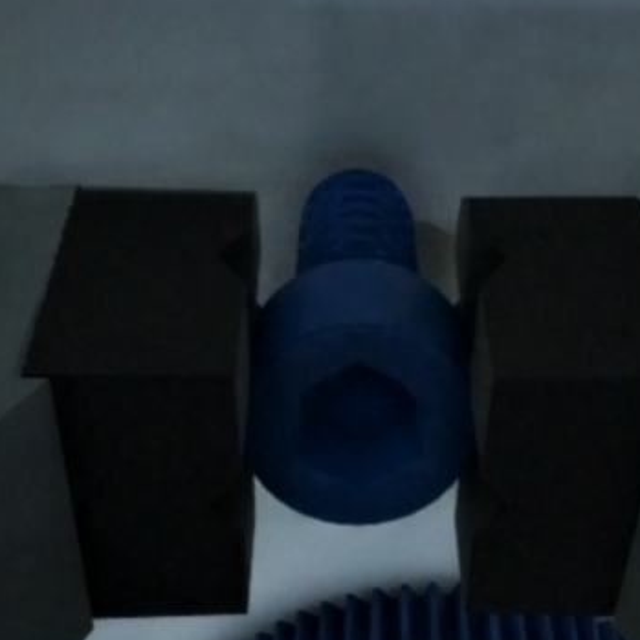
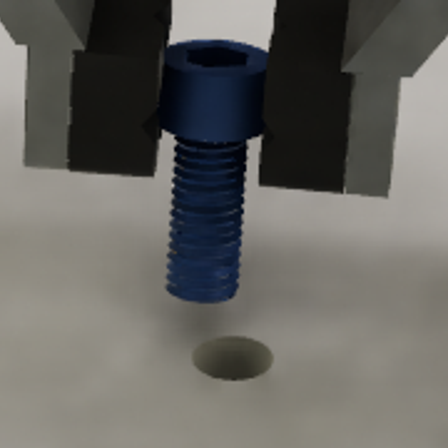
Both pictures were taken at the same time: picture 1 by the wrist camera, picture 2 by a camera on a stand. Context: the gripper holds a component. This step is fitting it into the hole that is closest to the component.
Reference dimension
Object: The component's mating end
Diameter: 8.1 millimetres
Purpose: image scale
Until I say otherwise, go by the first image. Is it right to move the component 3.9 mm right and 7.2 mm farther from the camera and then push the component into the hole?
Not yet. Swing the component's rear end 11° farther from the camera, pivoting on its leading end. Then make that move, and guide it straight in.
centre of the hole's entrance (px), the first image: (408, 269)
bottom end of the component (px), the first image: (357, 221)
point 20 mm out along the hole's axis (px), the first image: (412, 449)
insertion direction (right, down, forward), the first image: [-0.01, -0.58, 0.81]
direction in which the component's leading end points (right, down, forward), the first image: [-0.04, -0.41, 0.91]
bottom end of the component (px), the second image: (201, 291)
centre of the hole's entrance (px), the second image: (232, 357)
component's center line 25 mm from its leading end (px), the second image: (215, 79)
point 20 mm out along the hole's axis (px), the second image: (237, 203)
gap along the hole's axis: 3.9 mm
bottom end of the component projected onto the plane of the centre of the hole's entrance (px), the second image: (200, 320)
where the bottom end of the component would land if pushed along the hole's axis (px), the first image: (358, 192)
